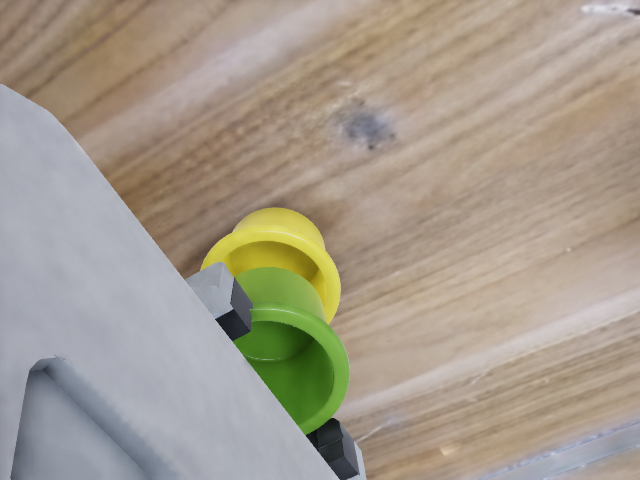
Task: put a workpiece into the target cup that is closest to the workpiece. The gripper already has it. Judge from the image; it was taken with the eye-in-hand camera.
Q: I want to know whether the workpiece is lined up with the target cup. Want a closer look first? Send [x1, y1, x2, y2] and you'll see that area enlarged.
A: [200, 200, 430, 430]
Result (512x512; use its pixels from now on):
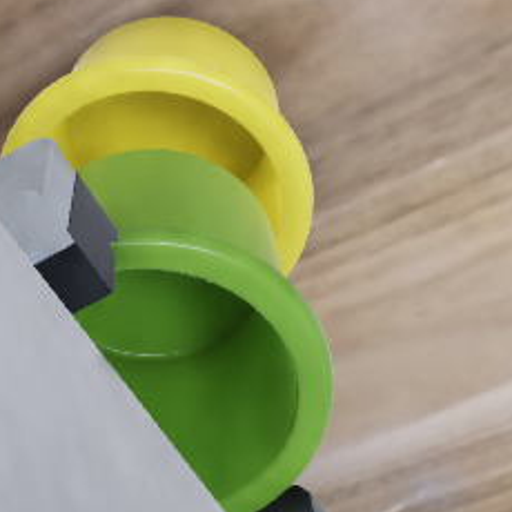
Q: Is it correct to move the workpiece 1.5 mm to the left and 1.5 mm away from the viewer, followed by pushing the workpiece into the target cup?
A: Not yet. Swing the workpiece's rear end 3 degrees to the left and 2 degrees away from the viewer, pivoting on its leading end. Then make that move, and guide it straight in.
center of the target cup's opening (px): (153, 207)
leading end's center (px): (153, 256)
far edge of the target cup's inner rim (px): (134, 311)
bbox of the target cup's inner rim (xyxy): [25, 91, 282, 313]
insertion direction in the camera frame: [0.02, -0.43, 0.90]
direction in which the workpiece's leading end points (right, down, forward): [-0.05, -0.41, 0.91]
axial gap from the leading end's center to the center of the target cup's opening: 17.0 mm
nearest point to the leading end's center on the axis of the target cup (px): (142, 262)
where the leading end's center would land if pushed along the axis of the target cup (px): (163, 201)
